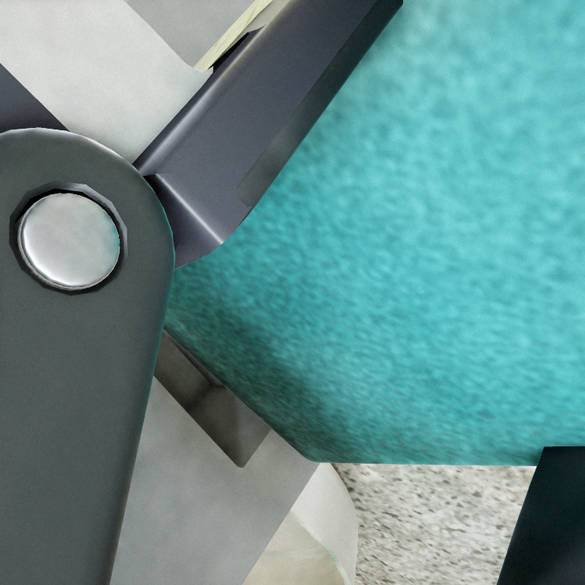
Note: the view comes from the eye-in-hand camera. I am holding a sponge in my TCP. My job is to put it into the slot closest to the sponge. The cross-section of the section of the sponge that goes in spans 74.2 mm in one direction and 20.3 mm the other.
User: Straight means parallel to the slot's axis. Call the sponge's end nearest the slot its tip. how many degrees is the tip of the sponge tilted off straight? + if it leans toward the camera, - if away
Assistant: -4°
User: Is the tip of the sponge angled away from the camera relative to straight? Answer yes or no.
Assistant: yes
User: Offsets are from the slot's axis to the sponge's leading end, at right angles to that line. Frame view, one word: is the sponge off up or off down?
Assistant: up
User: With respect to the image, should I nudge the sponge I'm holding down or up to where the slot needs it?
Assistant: down
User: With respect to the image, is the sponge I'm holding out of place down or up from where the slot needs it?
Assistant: up
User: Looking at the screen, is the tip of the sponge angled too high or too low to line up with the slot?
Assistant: Too low
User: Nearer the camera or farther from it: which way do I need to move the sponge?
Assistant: Nearer the camera.
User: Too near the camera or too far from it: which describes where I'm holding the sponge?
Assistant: Too far from it.
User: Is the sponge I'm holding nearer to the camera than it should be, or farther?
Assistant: It's farther than it should be.
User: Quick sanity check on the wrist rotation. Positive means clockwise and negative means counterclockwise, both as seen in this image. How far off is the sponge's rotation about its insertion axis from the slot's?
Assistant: -3°
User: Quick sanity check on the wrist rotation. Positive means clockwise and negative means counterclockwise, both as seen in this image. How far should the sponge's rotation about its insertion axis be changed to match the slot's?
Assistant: 3°
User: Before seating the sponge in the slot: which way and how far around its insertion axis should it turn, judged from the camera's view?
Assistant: clockwise 3°
